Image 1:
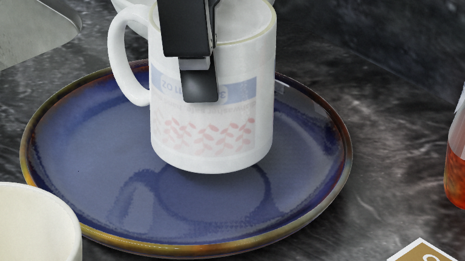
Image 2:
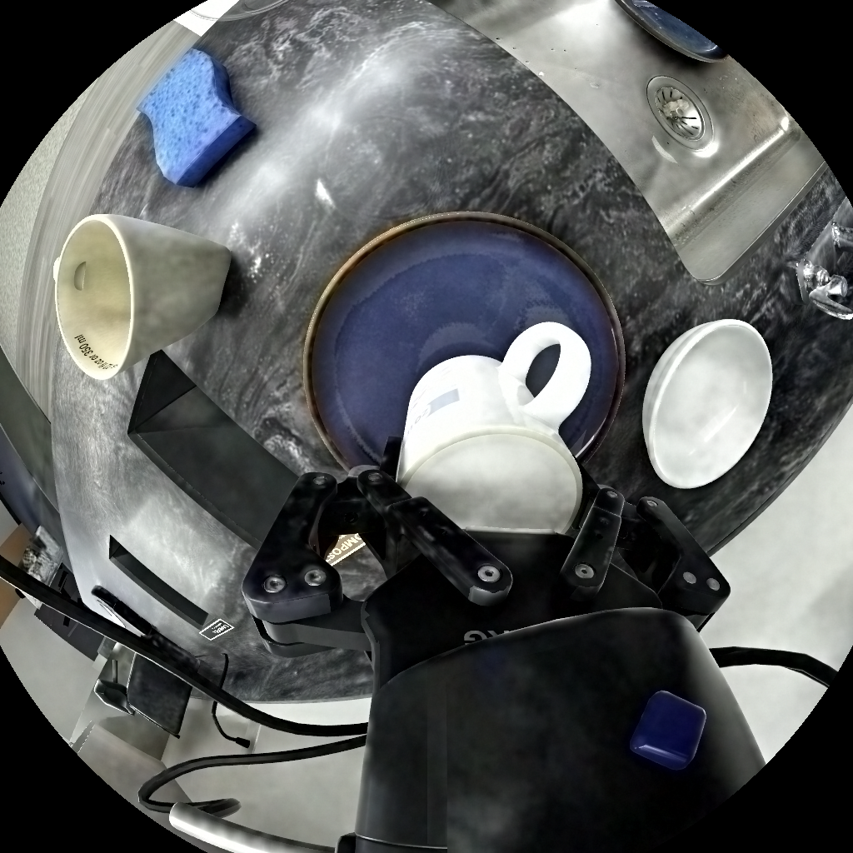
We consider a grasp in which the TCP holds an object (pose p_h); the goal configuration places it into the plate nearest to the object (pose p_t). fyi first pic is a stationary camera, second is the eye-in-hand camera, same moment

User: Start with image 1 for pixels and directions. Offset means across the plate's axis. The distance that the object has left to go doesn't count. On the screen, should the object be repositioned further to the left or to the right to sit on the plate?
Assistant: It should be repositioned further to the left.
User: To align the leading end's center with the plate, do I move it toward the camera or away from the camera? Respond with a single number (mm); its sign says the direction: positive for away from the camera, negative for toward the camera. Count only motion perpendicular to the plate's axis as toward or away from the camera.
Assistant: -0.8
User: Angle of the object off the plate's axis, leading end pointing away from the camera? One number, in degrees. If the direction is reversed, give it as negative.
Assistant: -1.1
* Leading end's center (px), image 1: [211, 139]
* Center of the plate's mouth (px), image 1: [187, 141]
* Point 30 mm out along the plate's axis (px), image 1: [187, 104]
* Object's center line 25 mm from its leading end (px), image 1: [211, 108]
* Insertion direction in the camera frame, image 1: [-0.02, 0.82, 0.57]
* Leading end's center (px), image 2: [470, 414]
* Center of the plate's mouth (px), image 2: [469, 390]
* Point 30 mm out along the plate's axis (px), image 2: [473, 410]
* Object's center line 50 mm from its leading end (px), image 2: [479, 455]
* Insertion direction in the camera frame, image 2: [0.04, -0.47, 0.88]
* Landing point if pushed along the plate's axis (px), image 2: [470, 413]
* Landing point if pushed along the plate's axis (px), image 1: [211, 140]
